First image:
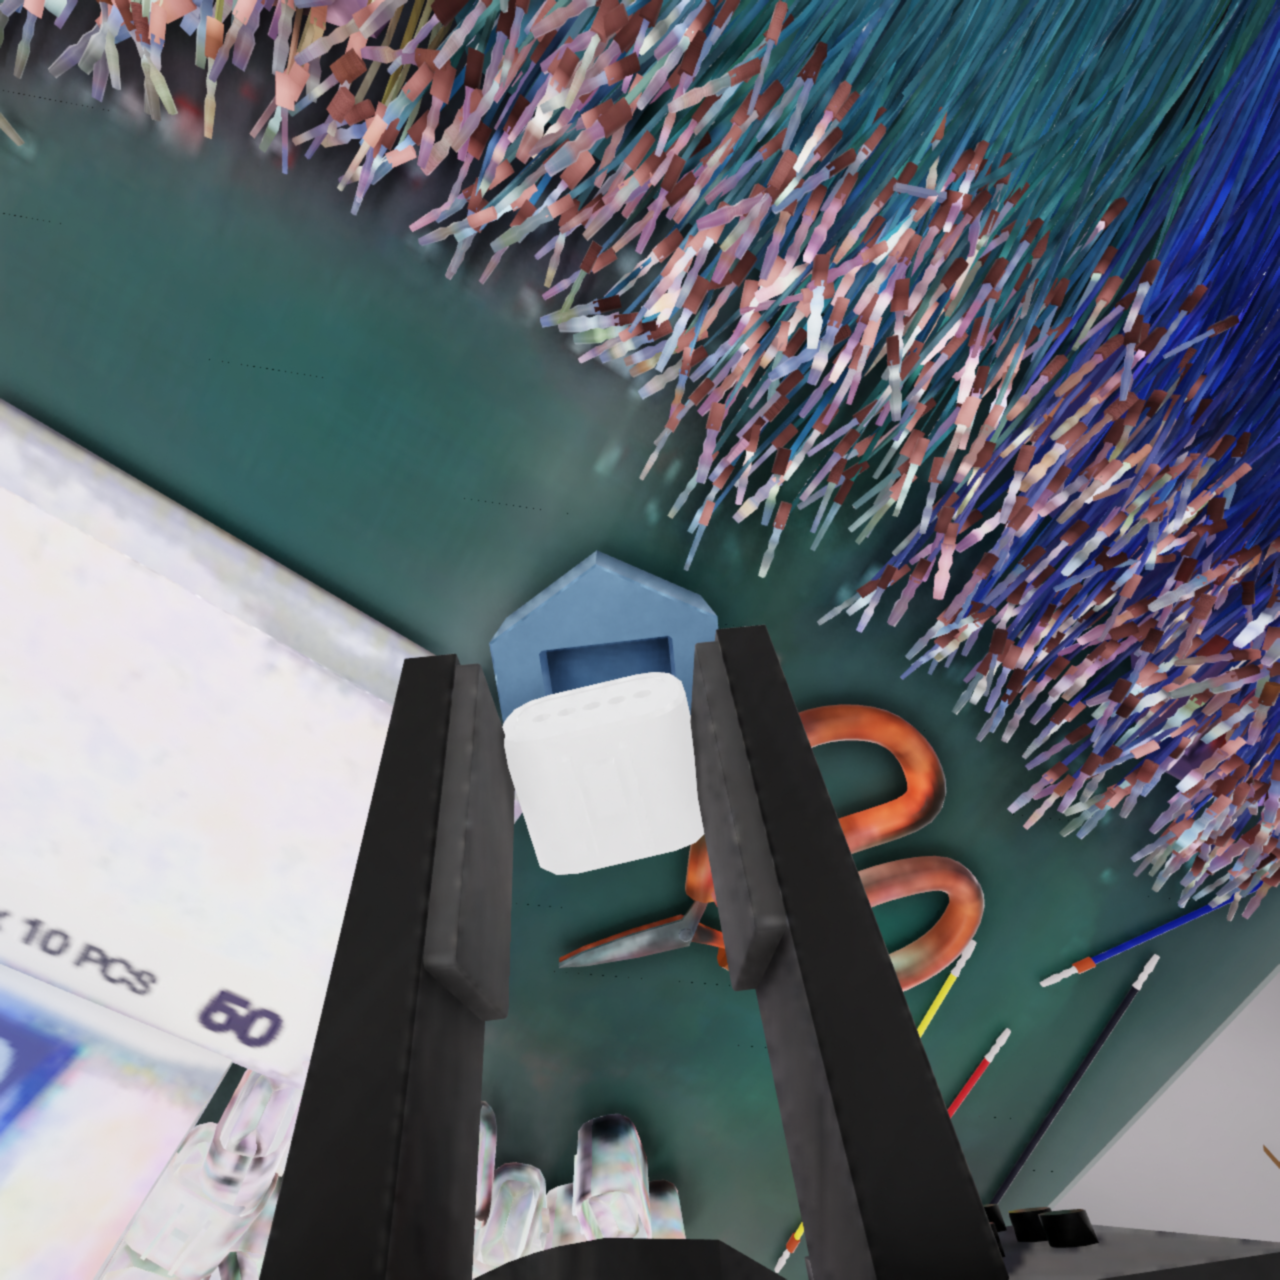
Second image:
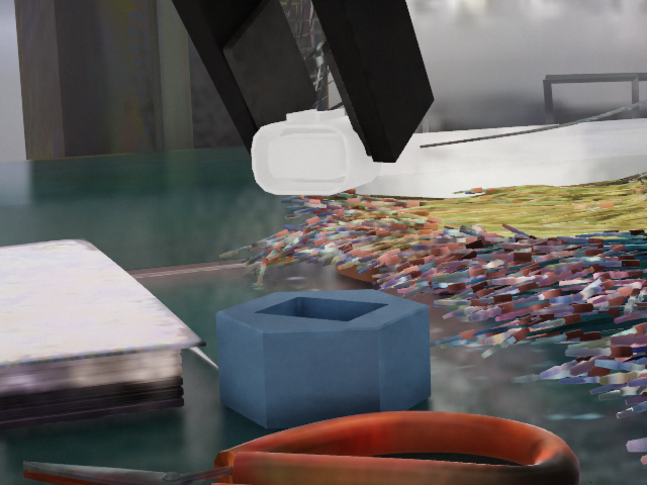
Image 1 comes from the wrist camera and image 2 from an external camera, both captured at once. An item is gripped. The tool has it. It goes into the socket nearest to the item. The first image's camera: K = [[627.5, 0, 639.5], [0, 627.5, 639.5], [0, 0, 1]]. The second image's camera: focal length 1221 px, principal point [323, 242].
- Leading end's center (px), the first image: [607, 742]
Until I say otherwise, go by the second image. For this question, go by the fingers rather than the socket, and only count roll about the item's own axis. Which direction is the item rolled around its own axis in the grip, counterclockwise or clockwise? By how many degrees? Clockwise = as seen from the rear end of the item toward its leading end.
Counterclockwise, 8°
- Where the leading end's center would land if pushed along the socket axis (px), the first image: [607, 683]
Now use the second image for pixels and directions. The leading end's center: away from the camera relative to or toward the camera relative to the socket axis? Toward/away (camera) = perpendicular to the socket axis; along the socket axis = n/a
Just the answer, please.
Away
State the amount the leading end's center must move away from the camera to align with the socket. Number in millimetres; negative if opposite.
-2.4
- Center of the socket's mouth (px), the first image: [611, 692]
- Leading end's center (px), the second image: [319, 189]
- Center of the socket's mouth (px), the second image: [321, 308]
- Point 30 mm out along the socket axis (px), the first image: [613, 747]
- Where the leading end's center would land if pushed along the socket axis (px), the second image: [324, 306]
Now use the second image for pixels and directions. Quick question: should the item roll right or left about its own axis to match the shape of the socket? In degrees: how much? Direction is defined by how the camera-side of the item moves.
Left, 7°
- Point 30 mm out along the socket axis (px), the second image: [317, 201]
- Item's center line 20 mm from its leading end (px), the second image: [316, 117]
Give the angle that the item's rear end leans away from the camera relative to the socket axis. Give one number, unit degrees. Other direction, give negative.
-1
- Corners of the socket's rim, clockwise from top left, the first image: [538, 651], [671, 635], [681, 732], [553, 747]
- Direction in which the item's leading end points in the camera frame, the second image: [0.05, 0.98, 0.17]
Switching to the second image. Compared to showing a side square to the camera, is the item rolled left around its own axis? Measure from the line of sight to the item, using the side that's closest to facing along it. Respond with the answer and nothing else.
Yes
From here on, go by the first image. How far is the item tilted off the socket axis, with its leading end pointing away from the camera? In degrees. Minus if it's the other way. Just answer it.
-1
